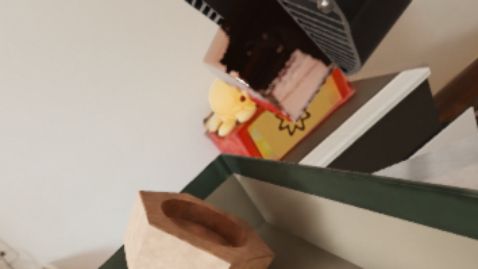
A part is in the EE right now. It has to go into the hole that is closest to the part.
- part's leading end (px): (248, 94)
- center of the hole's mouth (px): (205, 221)
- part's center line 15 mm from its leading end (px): (274, 50)
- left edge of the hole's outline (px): (162, 202)
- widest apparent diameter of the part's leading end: 113 px
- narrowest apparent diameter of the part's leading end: 10 px
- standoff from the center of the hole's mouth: 53.2 mm
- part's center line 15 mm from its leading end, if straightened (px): (269, 47)
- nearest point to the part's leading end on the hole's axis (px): (262, 100)
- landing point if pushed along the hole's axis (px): (192, 219)
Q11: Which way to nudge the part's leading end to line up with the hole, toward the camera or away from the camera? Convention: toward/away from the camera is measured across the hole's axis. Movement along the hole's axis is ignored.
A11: away
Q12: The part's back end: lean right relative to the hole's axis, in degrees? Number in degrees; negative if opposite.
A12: +8
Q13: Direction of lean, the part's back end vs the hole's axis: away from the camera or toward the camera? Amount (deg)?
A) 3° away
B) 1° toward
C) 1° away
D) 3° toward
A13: A
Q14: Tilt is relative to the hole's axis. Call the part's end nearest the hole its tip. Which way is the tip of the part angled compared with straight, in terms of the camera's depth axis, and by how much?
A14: Toward the camera, 3°
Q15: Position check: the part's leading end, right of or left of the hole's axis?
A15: left
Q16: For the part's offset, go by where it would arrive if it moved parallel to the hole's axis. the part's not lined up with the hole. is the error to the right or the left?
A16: to the left
